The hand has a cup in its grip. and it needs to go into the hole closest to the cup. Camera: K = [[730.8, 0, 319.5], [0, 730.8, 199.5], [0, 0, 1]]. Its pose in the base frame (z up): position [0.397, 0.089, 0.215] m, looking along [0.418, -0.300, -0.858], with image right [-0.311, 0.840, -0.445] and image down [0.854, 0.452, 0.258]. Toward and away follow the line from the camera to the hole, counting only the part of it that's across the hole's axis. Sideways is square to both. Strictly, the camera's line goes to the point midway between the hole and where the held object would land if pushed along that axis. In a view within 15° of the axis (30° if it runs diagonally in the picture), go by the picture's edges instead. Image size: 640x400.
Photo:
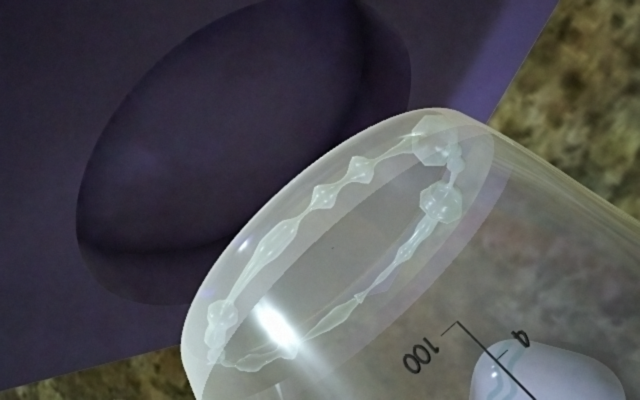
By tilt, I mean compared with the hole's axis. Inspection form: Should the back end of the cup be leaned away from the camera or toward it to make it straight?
The back end should be leaned 9.3° toward the camera.
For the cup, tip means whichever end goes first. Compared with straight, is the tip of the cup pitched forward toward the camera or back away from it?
The tip is pitched forward toward the camera.
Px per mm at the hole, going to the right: 5.2
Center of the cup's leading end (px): (327, 240)
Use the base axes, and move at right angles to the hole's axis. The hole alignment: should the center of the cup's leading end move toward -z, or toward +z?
+z
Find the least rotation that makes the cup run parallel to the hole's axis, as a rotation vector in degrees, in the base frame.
[8, -3, 4]
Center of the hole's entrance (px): (261, 168)
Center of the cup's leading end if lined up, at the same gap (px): (316, 231)
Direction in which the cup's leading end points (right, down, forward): [-0.63, -0.68, 0.39]
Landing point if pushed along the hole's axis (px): (272, 177)
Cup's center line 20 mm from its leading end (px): (399, 320)
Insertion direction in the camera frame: [-0.57, -0.63, 0.53]
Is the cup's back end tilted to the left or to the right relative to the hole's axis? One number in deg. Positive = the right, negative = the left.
0.8
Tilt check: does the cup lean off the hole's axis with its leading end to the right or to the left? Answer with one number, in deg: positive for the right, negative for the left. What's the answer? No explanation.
-0.8
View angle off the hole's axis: 53.0 degrees
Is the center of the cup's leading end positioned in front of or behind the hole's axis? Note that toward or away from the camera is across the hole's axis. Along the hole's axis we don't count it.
Behind
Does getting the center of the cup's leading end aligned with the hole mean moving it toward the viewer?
Yes
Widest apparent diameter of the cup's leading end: 357 px
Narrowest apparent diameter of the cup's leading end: 126 px
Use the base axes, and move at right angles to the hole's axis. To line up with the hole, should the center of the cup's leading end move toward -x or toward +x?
-x
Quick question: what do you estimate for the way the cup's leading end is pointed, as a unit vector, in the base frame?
[-0.22, -0.95, -0.23]
